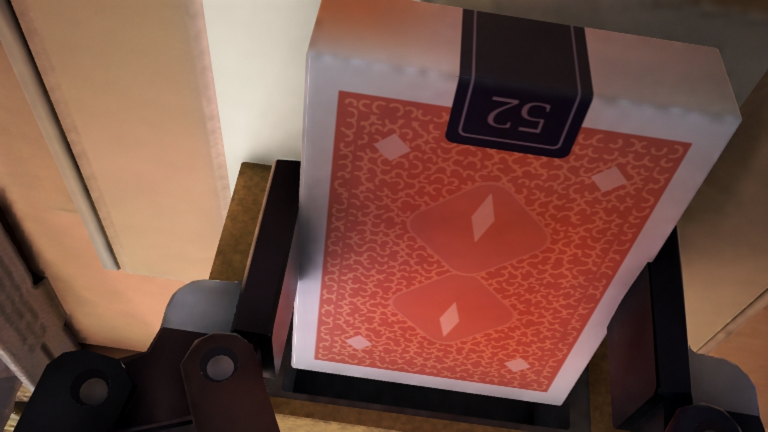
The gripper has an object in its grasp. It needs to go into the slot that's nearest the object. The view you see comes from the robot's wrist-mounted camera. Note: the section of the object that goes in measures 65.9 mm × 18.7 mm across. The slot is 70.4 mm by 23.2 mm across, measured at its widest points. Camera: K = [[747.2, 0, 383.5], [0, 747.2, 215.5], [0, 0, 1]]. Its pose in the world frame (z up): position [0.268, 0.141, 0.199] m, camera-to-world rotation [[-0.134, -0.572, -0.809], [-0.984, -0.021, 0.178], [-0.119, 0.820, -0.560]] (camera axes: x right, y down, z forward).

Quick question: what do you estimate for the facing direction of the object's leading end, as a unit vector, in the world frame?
[-0.96, 0.23, 0.14]
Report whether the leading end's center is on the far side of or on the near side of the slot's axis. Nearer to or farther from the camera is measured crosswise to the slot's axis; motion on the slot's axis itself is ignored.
Far side
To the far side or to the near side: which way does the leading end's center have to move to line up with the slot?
Near side
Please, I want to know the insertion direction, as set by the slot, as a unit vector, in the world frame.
[-0.98, 0.22, 0.00]
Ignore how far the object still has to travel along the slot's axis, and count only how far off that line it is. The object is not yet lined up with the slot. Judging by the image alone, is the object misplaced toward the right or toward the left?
Toward the left
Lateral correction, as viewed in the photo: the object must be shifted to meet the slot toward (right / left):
Right
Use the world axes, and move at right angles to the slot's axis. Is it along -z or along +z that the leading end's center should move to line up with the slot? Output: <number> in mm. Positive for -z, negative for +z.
-1.8
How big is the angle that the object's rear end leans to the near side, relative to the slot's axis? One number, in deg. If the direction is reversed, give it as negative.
-8
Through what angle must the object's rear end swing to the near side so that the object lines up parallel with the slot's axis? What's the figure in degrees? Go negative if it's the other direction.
8
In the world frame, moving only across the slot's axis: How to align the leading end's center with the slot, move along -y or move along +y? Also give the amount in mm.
0.6 mm -y
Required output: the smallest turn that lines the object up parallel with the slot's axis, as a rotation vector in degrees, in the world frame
[-2, -8, 1]
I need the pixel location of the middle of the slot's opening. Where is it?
(429, 366)
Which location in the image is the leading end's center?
(429, 355)
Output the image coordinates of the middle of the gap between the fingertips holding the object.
(470, 187)
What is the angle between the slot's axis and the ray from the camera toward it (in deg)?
24
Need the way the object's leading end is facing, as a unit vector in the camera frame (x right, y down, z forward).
[-0.11, 0.66, 0.74]
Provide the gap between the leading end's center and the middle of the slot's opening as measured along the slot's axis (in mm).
2.5
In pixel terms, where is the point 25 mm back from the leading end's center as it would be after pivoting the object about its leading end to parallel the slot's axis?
(444, 310)
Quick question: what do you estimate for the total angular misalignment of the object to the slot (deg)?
8
